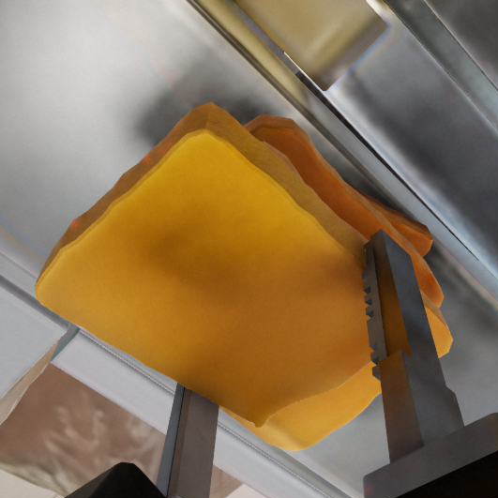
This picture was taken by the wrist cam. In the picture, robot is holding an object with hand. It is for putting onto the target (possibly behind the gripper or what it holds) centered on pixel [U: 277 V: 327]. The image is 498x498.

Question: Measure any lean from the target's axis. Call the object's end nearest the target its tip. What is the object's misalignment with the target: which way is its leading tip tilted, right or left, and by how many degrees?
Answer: Right, 2 degrees

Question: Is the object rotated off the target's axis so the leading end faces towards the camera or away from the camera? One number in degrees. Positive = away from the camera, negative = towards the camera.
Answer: -11

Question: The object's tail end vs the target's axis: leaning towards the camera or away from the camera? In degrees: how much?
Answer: 11° away

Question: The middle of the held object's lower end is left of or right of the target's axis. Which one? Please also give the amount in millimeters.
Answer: 11.6 mm left

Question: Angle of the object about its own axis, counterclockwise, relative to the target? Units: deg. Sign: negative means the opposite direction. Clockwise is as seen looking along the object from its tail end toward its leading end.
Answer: 0

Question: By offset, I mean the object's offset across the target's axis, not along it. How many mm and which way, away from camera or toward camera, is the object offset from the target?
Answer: 27.4 mm toward the camera.

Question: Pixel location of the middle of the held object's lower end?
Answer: (237, 276)

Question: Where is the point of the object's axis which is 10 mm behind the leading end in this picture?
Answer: (235, 302)

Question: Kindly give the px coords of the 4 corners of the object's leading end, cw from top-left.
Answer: (32, 255), (210, 89), (430, 297), (255, 401)

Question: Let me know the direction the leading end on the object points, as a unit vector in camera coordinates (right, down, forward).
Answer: [-0.01, -0.68, 0.73]

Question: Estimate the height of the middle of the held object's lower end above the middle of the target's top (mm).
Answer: 16.1

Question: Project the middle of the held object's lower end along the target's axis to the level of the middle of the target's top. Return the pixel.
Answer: (239, 248)

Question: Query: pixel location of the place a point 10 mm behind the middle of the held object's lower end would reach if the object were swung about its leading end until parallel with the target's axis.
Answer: (236, 296)
